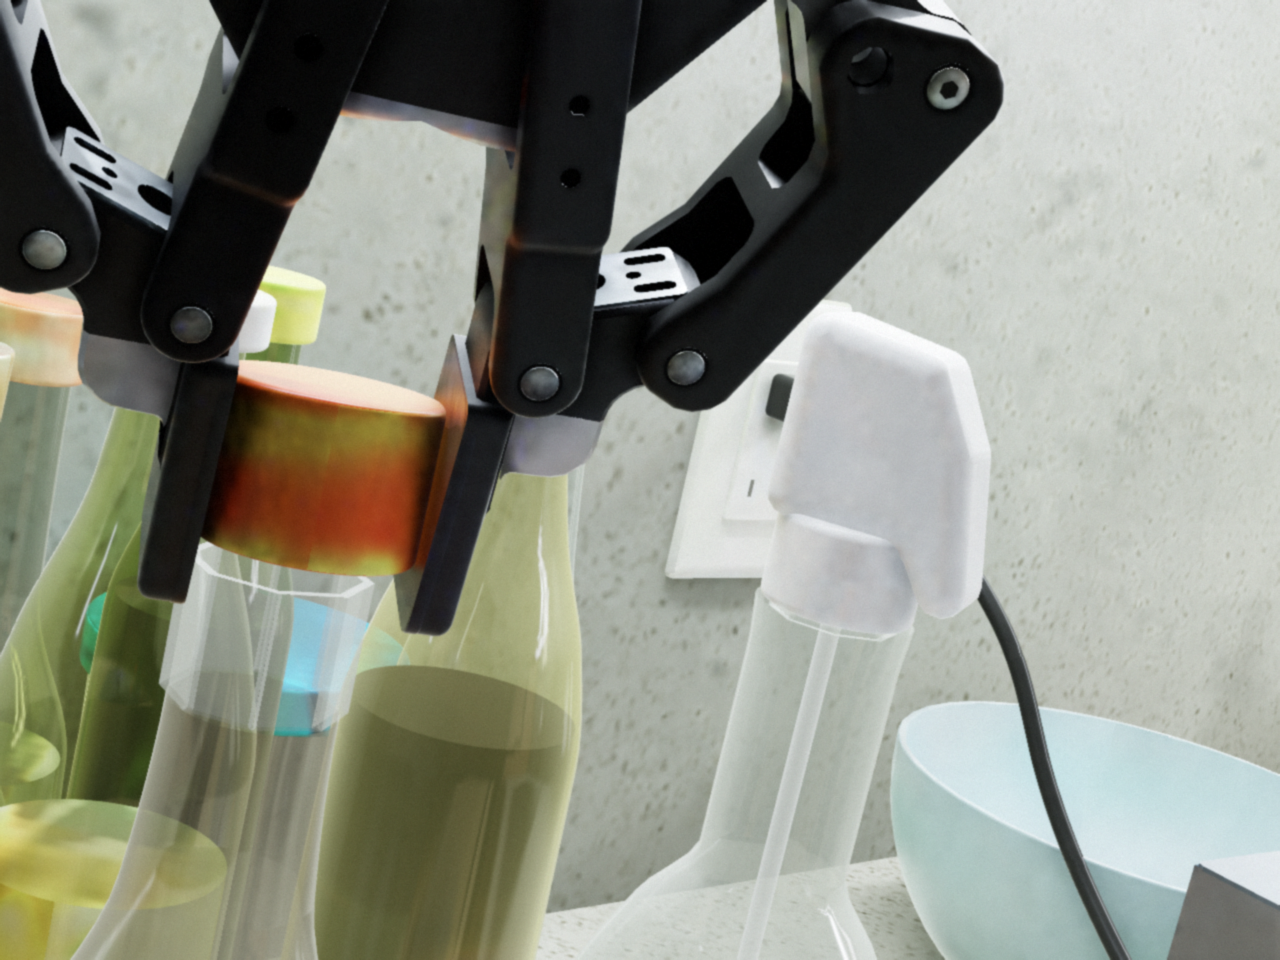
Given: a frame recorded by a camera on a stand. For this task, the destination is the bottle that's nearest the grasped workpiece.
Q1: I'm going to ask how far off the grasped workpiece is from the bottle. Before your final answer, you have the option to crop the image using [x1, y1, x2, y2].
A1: [160, 380, 520, 740]
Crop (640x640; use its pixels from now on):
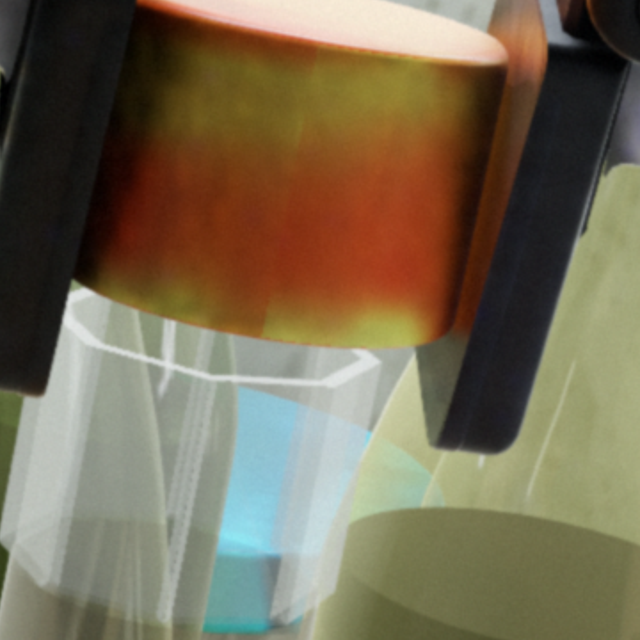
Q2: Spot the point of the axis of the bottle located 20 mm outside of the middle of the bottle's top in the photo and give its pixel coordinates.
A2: (263, 79)
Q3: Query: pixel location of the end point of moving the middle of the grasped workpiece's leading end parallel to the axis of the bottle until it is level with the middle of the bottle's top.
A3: (248, 328)
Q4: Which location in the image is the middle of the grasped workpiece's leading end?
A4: (254, 296)
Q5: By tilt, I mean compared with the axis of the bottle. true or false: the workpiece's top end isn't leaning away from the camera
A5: false
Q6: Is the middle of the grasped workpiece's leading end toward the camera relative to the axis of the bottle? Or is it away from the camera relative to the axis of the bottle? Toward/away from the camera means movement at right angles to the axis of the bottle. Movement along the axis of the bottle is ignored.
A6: Away
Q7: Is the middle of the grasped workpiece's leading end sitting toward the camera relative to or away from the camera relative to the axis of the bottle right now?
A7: Away
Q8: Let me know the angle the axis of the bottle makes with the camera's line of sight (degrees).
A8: 74.8 deg
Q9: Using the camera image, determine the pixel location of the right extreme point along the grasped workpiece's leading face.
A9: (452, 332)
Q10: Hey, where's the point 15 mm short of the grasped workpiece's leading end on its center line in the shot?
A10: (291, 106)
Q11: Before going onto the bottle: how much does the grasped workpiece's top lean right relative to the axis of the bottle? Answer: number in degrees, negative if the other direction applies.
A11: -0.3
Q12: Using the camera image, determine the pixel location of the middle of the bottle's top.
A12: (213, 333)
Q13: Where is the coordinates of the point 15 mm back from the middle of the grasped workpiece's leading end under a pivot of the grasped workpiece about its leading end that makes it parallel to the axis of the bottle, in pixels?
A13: (292, 108)
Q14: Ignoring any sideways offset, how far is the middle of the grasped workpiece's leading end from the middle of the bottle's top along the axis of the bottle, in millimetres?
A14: 2.6 mm
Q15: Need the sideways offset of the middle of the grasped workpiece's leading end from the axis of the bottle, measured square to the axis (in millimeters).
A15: 4.1 mm
